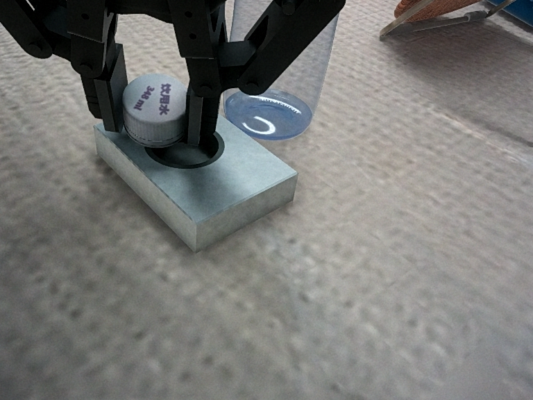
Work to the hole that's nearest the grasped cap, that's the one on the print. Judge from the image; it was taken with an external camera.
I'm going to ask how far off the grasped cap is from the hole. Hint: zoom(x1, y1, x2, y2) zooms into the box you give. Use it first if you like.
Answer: zoom(30, 0, 230, 200)
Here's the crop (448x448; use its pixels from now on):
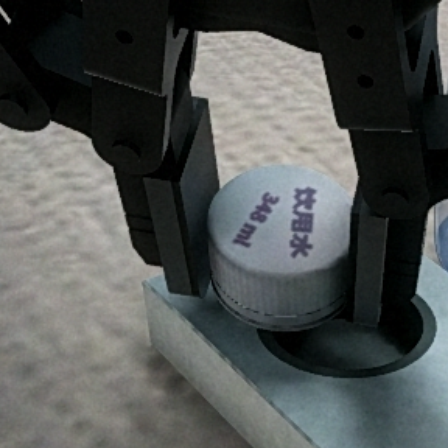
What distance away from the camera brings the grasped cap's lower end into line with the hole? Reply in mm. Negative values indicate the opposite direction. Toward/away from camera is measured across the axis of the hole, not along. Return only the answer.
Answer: -7.2
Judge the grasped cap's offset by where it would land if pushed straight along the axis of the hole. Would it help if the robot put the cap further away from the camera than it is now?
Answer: No
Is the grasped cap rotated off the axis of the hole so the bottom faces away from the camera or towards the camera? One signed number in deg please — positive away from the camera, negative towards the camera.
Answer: 19
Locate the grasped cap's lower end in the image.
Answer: [285, 272]
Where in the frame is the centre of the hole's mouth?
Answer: [347, 322]
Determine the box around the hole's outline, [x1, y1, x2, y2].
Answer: [269, 279, 423, 369]
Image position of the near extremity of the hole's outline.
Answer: [349, 369]
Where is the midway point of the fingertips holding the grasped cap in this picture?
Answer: [283, 258]
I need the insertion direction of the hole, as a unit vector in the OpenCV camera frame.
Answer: [-0.12, 0.74, 0.66]
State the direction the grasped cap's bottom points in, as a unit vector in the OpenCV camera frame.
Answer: [-0.15, 0.48, 0.86]
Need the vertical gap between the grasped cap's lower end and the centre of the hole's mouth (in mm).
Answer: 7.8
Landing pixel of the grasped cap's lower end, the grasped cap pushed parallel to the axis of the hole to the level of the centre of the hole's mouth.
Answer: [286, 302]
